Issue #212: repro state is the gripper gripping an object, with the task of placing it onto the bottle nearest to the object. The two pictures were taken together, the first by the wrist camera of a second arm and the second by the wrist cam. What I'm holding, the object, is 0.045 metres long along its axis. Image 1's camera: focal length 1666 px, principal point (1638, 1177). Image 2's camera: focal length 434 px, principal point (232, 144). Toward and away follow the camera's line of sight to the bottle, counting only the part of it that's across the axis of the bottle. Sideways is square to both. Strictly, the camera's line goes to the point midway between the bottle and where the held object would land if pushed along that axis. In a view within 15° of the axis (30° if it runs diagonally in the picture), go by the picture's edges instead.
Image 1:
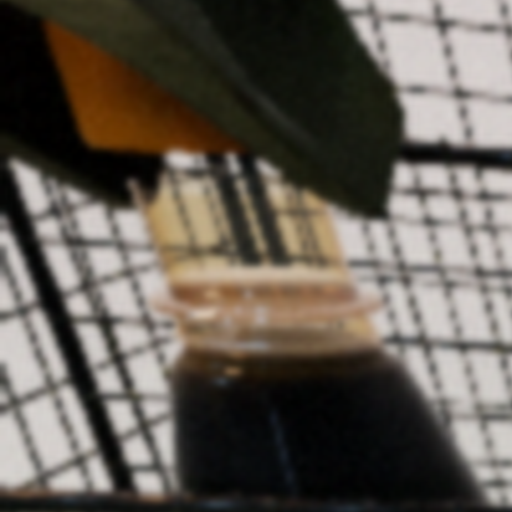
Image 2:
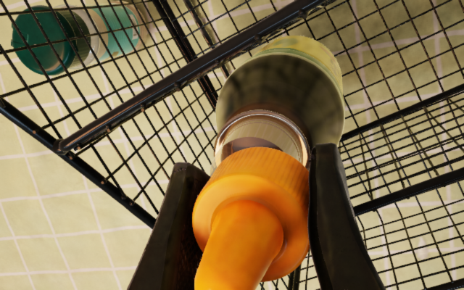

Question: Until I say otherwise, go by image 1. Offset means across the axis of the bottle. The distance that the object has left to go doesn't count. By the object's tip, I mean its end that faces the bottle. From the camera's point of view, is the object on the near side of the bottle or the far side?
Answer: The near side.
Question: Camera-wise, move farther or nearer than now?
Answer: Farther
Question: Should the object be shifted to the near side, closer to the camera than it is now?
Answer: No
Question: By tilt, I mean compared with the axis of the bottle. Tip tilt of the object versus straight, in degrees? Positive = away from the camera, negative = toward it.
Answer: -2.7°
